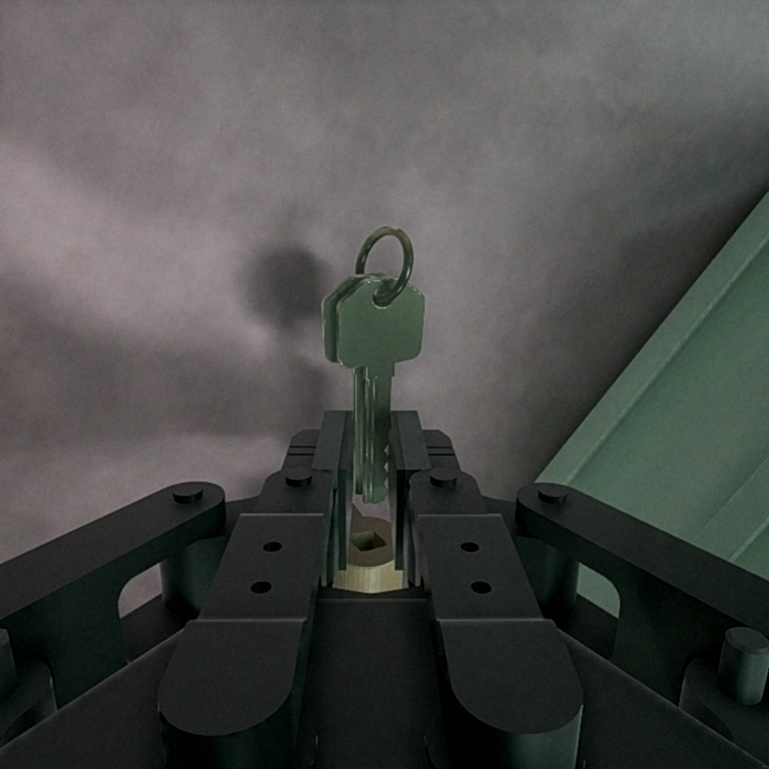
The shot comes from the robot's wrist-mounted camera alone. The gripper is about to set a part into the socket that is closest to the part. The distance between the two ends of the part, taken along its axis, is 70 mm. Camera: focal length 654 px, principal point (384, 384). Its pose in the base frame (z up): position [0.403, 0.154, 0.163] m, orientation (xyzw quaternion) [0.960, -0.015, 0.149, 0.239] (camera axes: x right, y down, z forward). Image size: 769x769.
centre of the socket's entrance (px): (366, 540)
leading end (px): (368, 498)
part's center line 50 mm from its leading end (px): (372, 319)
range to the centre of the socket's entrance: 17.0 cm
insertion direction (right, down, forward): [-0.04, 0.89, 0.46]
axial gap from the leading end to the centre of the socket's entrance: 6.9 mm
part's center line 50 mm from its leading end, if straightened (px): (376, 318)
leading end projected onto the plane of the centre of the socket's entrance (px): (368, 519)

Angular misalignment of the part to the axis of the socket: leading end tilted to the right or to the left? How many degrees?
right, 1°

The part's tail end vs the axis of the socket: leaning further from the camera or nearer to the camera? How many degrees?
nearer, 1°

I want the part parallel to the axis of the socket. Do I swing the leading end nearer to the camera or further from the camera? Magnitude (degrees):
nearer, 1°

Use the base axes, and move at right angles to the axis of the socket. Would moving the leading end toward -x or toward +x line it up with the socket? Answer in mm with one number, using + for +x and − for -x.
-2.6

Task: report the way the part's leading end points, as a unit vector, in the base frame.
[0.02, -1.00, -0.01]

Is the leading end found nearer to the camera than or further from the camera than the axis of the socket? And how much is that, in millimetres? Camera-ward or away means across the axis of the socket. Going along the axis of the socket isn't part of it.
further, 8.4 mm

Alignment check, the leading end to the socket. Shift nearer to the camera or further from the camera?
nearer

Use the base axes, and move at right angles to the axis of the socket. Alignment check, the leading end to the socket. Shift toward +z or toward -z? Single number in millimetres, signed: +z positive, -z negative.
7.9

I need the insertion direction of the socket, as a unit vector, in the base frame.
[0.00, -1.00, 0.00]

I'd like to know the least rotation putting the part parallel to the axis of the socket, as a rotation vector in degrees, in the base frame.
[0, 0, -1]
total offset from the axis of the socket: 8.4 mm
